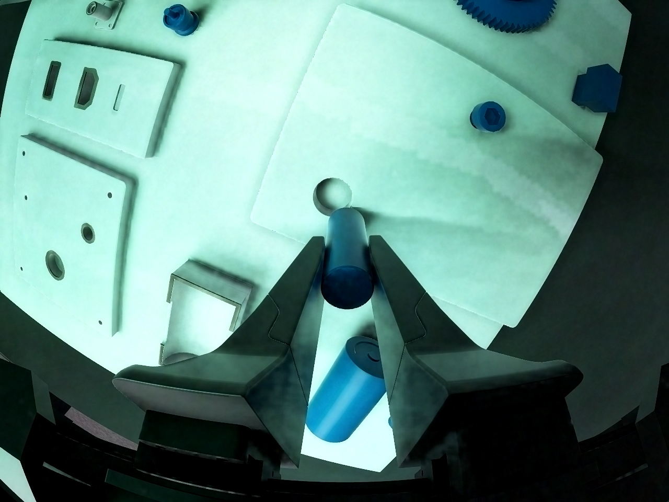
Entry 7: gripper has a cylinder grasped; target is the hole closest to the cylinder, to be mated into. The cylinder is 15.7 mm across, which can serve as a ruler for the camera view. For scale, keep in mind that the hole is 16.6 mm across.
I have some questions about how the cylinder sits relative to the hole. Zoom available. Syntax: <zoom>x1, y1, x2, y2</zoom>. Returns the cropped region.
<zoom>260, 130, 440, 310</zoom>
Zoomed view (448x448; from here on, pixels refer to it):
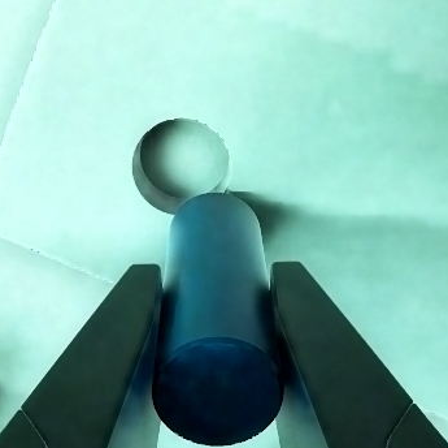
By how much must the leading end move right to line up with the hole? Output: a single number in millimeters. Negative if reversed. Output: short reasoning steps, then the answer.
Leading end at (214, 234), hole at (181, 167)
Gap along the axis ≈ 1.6 mm
Pushed straight in, it lands at (214, 231)
Its miss has a component of 33.8 px right
Scale that way ≈ 5.8 px/mm
Offset = 33.8 / 5.8 = 5.8 mm
Answer: -5.8
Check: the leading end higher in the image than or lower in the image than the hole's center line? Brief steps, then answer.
Leading end at (214, 234), hole at (181, 167)
Gap along the axis ≈ 1.6 mm
Pushed straight in, it lands at (214, 231)
Its miss has a component of 64.4 px down in the image
Scale that way ≈ 5.67 px/mm
Offset = 64.4 / 5.67 = 11.4 mm
Answer: Lower
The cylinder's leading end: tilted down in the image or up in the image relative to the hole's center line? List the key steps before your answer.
Leading end at (214, 234)
30 mm back along its center line: (216, 318)
If it were straight, that would be at (214, 290)
The difference has a component of 29.0 px down in the image
At about 6.86 px/mm, that's 29.0 / 6.86 = 4.2 mm
Its rear end leans asin(4.2 / 30) = 8° that way, so its leading end points up in the image
Answer: Up
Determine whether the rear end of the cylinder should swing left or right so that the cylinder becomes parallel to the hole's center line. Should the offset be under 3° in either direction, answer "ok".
ok
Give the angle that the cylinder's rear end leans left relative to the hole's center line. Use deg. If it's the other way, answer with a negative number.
-1
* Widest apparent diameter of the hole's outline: 98 px
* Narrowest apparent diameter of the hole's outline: 96 px
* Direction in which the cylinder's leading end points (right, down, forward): [0.03, -0.46, 0.89]
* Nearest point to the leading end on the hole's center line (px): (181, 168)
